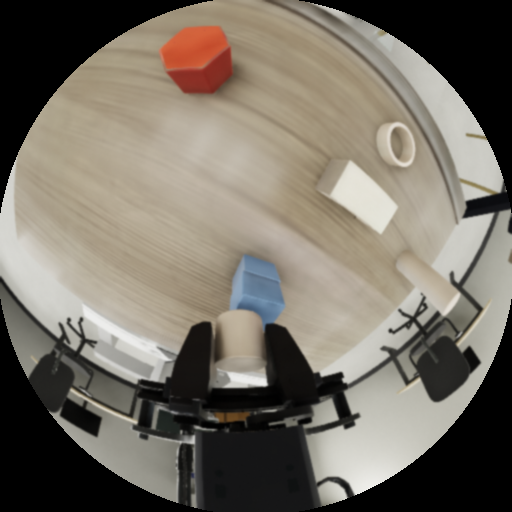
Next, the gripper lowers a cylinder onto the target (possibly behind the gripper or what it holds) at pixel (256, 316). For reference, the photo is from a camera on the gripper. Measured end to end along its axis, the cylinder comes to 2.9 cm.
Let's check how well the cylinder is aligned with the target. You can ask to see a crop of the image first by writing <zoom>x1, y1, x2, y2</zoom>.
<zoom>150, 230, 320, 400</zoom>
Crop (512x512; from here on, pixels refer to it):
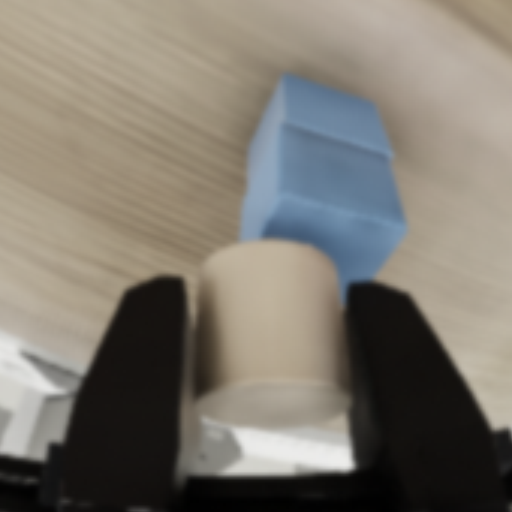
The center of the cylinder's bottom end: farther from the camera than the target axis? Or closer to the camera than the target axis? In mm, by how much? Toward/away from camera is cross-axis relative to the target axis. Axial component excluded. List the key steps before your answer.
Leading end at [267, 276], target at [320, 260]
Gap along the axis ≈ 4.6 mm
Pushed straight on, it lands at [267, 260]
Its miss has a component of 2.0 px closer to the camera
Scale that way ≈ 3.05 px/mm
Offset = 2.0 / 3.05 = 0.7 mm
So: Closer, 0.7 mm
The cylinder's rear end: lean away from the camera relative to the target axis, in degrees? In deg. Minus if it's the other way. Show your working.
If it were straight, the cylinder would be seen about 50° from end-on
It's seen about 58° from end-on
Its rear end leans 58 - 50 = 8° farther from the camera, so its leading end points closer to the camera
So: 8
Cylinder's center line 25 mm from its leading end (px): [272, 388]
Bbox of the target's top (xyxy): [234, 196, 411, 309]
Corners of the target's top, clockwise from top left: [280, 196], [411, 231], [352, 309], [234, 283]
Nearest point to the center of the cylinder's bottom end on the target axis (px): [322, 276]
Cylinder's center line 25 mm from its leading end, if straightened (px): [269, 380]
